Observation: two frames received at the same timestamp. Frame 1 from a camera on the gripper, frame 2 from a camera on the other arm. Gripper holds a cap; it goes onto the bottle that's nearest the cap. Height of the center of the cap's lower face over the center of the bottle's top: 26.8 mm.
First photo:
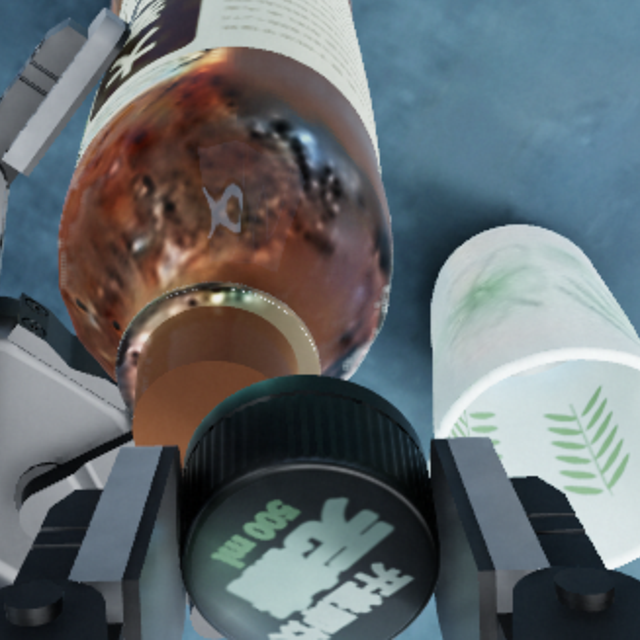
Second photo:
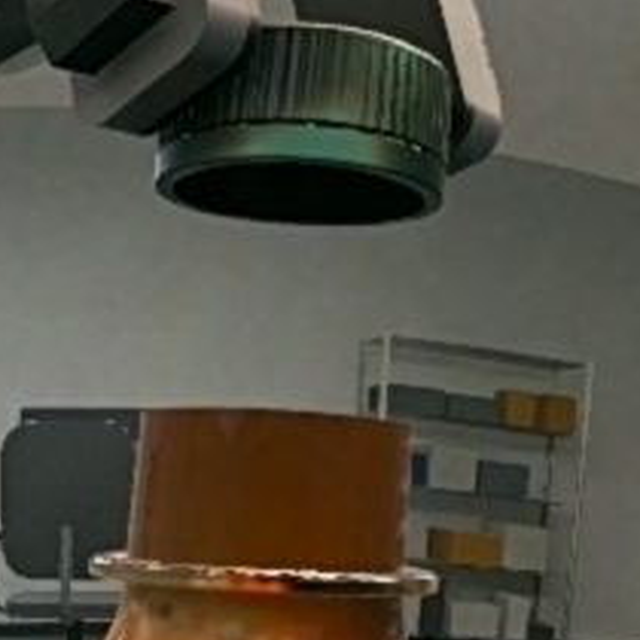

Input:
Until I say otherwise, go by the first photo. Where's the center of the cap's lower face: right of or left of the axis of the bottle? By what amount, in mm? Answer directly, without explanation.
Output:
Right, 13 mm
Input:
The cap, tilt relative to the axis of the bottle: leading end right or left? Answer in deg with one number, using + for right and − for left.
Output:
-1
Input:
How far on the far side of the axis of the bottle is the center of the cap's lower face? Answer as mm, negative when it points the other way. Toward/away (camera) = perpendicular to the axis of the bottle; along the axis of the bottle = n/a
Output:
-15
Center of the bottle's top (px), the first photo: [215, 431]
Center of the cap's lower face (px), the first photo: [304, 475]
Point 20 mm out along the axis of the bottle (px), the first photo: [205, 524]
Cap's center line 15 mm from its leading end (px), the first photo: [307, 561]
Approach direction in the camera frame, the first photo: [0.02, -0.37, 0.93]
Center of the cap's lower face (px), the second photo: [298, 195]
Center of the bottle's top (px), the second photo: [277, 416]
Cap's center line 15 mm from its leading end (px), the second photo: [305, 75]
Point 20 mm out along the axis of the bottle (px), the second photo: [287, 214]
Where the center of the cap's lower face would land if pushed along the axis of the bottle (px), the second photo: [287, 426]
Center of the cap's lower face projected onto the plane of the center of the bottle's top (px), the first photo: [304, 353]
